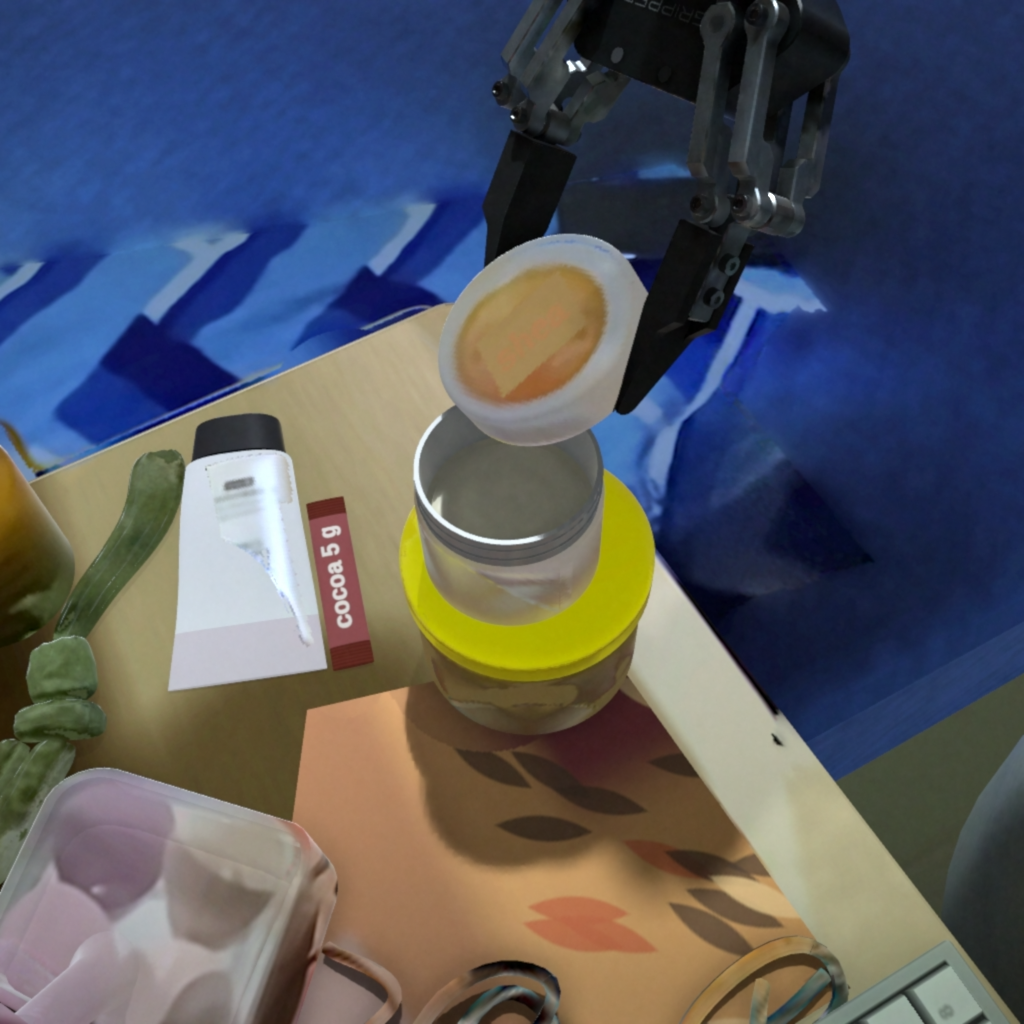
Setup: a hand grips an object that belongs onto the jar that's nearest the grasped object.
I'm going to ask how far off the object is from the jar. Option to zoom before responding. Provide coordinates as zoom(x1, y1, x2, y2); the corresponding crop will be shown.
zoom(260, 240, 790, 770)
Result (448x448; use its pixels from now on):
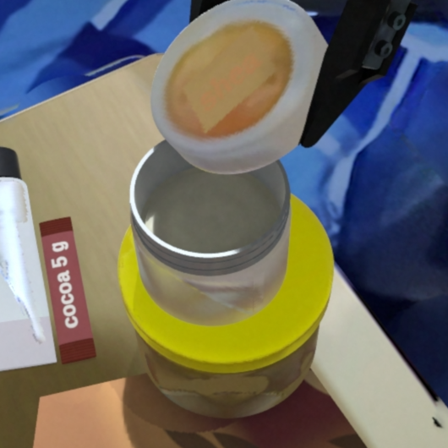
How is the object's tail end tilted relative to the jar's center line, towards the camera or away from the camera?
towards
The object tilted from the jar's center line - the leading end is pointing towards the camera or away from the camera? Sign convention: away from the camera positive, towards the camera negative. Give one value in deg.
5
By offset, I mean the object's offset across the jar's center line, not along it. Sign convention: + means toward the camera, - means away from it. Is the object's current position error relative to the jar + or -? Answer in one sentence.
The error is -.
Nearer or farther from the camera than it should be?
farther
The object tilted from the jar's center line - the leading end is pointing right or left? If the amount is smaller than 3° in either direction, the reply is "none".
right
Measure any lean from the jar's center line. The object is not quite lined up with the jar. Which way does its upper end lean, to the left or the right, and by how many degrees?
To the left, 25°
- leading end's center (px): x=248, y=94
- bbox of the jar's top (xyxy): [130, 127, 289, 257]
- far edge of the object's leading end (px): x=243, y=24
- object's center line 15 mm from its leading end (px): x=231, y=72
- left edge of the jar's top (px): x=129, y=190
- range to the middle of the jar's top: 36.0 cm
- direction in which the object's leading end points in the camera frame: [0.45, 0.42, 0.79]
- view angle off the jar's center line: 36°
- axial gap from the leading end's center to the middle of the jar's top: 25 mm
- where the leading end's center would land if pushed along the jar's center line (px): x=248, y=136
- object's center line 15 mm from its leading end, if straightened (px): x=249, y=66
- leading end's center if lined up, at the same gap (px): x=207, y=148
